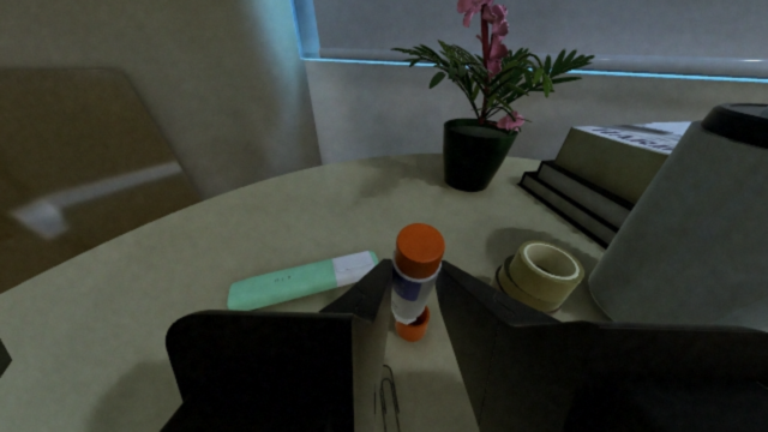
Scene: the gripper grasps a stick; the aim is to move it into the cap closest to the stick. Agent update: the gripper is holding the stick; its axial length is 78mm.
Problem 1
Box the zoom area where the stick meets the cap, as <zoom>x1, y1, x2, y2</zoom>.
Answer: <zoom>360, 220, 500, 360</zoom>
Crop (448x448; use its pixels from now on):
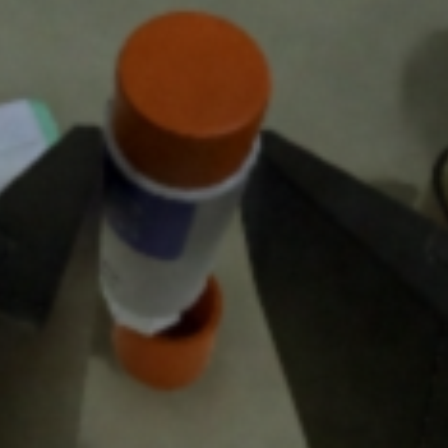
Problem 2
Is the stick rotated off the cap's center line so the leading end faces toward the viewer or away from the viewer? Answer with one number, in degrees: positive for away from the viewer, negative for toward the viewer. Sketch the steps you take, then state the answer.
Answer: If it were straight, the stick would be seen about 31° from end-on
It's seen about 19° from end-on
Its rear end leans 31 - 19 = 12° toward the viewer, so its leading end points away from the viewer
So: 12
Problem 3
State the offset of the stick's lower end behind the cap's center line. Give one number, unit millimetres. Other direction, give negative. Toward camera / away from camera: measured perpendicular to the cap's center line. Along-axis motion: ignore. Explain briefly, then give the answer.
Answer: Leading end at [144, 289], cap at [169, 295]
Gap along the axis ≈ 3.9 mm
Pushed straight in, it lands at [143, 300]
Its miss has a component of 11.2 px toward the viewer
Scale that way ≈ 4.55 px/mm
Offset = 11.2 / 4.55 = 2.5 mm
So: -2.5
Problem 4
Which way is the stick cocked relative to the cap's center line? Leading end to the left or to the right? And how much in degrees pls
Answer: Left, 2°
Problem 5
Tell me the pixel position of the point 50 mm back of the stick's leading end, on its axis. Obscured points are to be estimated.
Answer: [170, 176]
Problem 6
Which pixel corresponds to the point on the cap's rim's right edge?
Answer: [215, 306]
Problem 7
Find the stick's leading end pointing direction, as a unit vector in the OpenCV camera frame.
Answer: [0.00, 0.65, 0.76]
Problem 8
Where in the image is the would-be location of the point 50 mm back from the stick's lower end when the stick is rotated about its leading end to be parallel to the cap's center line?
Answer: [170, 114]
